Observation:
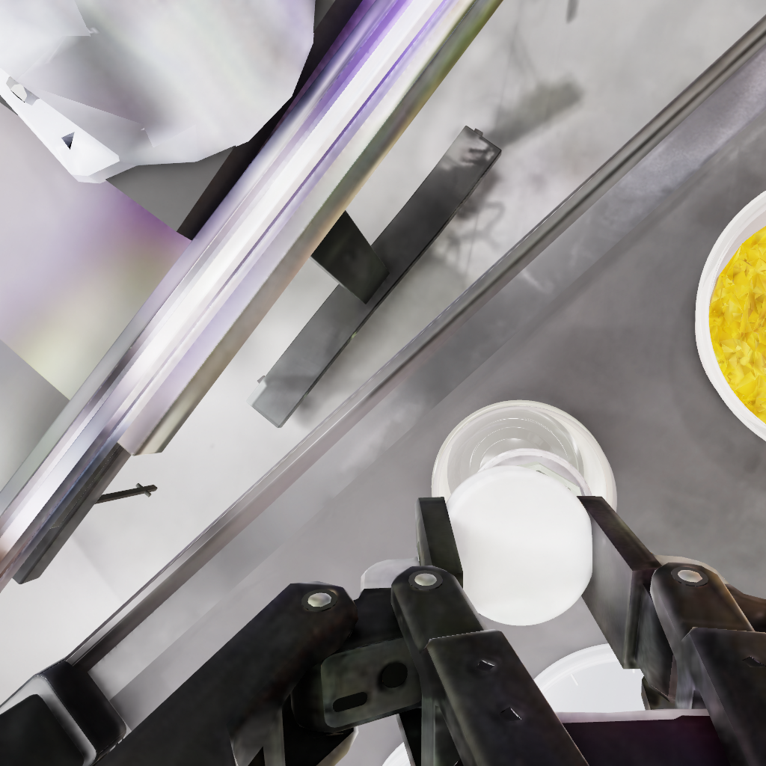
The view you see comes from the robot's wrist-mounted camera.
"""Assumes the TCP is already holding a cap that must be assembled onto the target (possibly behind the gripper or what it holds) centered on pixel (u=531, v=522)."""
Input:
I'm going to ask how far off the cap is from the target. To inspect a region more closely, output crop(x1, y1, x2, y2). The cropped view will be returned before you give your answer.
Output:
crop(400, 410, 680, 690)
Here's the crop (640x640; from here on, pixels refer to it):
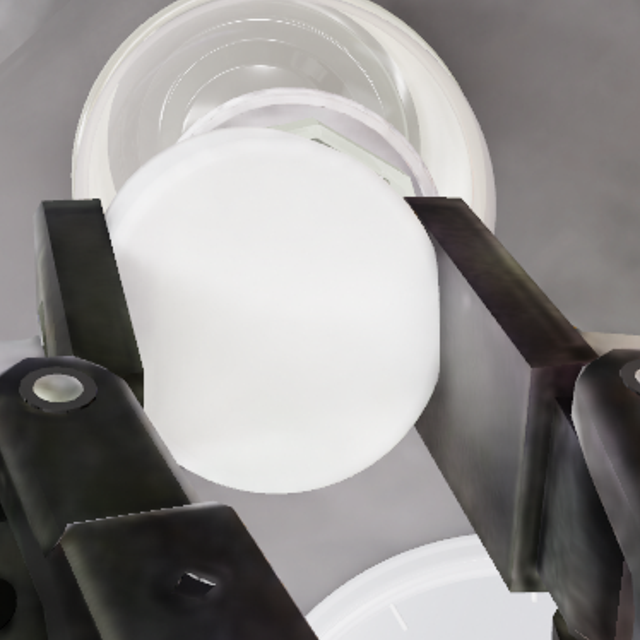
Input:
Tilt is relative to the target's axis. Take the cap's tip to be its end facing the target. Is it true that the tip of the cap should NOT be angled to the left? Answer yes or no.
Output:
yes
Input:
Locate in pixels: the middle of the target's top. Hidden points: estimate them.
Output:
(300, 257)
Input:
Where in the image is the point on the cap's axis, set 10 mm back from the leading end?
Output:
(266, 306)
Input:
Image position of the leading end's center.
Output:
(249, 291)
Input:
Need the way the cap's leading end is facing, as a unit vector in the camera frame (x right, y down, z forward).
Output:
[0.01, 0.08, 1.00]
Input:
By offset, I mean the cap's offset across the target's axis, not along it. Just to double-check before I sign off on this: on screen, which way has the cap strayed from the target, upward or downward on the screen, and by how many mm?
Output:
Downward, 3 mm
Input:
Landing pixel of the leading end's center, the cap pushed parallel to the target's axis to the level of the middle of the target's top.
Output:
(247, 279)
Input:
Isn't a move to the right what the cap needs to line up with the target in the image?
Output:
Yes
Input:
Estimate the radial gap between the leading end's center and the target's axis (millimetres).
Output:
6 mm
